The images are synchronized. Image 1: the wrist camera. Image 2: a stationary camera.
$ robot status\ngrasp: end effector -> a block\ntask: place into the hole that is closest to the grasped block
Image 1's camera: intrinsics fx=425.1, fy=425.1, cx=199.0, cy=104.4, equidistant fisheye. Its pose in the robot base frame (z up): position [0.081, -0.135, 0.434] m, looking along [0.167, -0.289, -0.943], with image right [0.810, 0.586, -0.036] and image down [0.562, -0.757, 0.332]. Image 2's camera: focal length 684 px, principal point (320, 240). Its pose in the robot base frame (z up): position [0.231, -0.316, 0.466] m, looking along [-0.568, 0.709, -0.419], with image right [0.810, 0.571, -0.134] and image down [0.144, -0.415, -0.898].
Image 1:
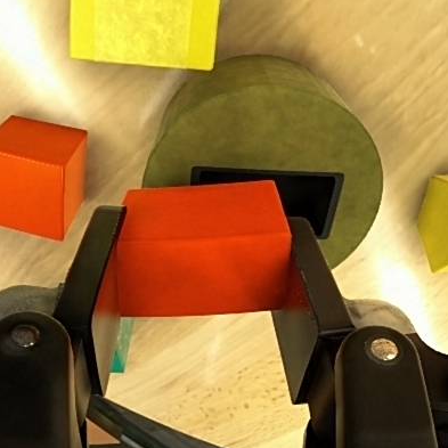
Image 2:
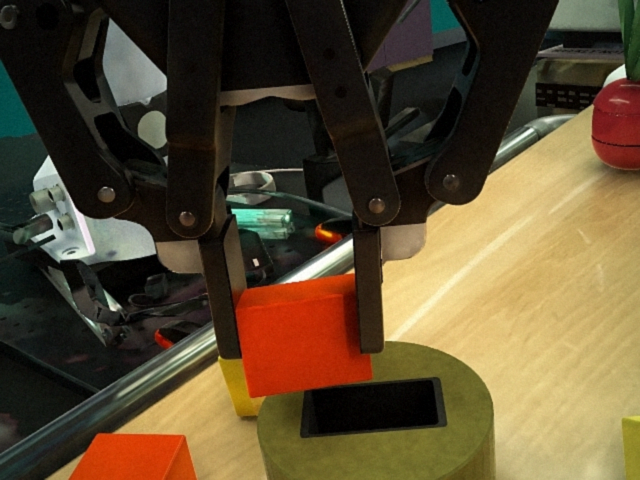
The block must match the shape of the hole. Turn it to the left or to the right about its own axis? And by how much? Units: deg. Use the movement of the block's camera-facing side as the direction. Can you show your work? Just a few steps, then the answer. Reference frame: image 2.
Across its leading end, its midline runs from (249, 382) to (369, 363)
Matched to the hole, that would run from (250, 377) to (370, 368)
So it's rolled about 8° to the right
Answer: 8° left

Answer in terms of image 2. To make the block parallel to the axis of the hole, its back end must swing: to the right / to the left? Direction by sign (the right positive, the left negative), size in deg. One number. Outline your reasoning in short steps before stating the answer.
Leading end at (310, 373)
20 mm back along its center line: (301, 315)
If it were straight, that would be at (300, 317)
The difference has a component of 1.2 px to the right
At about 3.42 px/mm, that's 1.2 / 3.42 = 0.4 mm
Its back end leans asin(0.4 / 20) = 1° that way, so its leading end points to the left
Answer: -1

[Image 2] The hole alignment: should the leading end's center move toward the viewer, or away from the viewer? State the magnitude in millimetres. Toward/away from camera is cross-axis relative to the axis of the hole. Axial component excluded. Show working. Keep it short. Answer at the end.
Image 2: leading end at (310, 373), hole at (372, 406)
Image 1: leading end at (202, 215), hole at (265, 205)
Let g be the gap along the axis, d the offset away from image 2's camera, and s the offset to the right in image 2
s ≈ -17.3 mm
In image 2 it looks 11.8 mm out along the axis: 0.78 g + 0.63 d + 0.03 s = 11.8
In image 1 it looks -0.4 mm out along the axis: 0.55 g - 0.82 d + 0.14 s = -0.4
Solving: g = 11.5 mm, d = 5.3 mm
Answer: 5.3 mm toward

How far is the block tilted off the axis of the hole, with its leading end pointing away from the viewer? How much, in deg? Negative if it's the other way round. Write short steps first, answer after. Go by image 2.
Leading end at (310, 373)
20 mm back along its center line: (301, 315)
If it were straight, that would be at (300, 317)
The difference has a component of 1.8 px away from the viewer
At about 1.77 px/mm, that's 1.8 / 1.77 = 1.0 mm
Its back end leans asin(1.0 / 20) = 3° that way, so its leading end points toward the viewer
Answer: -3

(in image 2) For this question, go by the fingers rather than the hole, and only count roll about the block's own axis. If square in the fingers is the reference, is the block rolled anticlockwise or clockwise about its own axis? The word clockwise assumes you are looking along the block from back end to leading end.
Anticlockwise
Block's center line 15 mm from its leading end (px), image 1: (201, 249)
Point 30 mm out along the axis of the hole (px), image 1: (277, 276)
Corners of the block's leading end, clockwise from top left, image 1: (126, 187), (273, 177), (274, 239), (137, 247)
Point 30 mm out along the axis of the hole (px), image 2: (361, 322)
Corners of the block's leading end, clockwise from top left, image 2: (249, 366), (365, 348), (374, 380), (249, 400)
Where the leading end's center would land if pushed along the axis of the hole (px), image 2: (315, 403)
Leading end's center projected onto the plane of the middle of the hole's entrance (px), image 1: (203, 192)
